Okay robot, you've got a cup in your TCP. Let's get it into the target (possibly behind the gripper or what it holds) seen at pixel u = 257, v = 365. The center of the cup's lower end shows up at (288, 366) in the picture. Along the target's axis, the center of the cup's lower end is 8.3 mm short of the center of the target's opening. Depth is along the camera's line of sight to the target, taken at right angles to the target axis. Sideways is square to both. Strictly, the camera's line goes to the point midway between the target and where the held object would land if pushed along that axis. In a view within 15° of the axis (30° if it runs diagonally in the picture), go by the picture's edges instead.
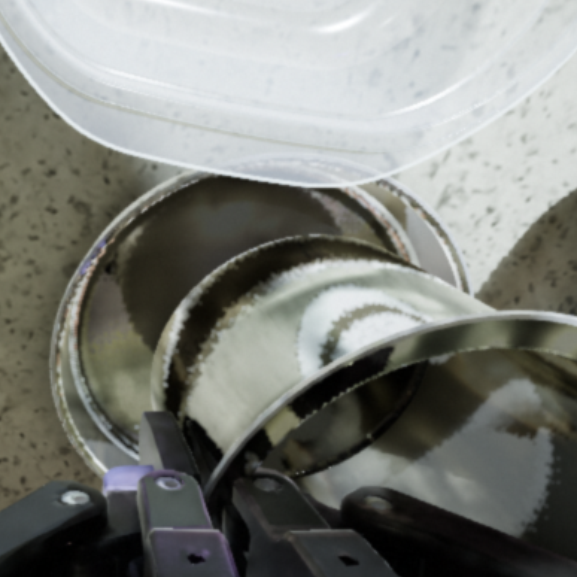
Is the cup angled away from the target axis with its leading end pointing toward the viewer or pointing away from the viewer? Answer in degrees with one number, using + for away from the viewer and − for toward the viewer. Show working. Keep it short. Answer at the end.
Leading end at (288, 366)
50 mm back along its center line: (368, 465)
If it were straight, that would be at (354, 465)
The difference has a component of 6.5 px away from the viewer
At about 3.27 px/mm, that's 6.5 / 3.27 = 2.0 mm
Its tail end leans asin(2.0 / 50) = 2° that way, so its leading end points toward the viewer
Answer: -2

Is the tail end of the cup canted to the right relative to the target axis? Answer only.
yes

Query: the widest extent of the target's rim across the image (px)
415 px

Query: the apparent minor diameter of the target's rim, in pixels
344 px

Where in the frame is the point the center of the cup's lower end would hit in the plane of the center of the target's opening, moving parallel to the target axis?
(280, 353)
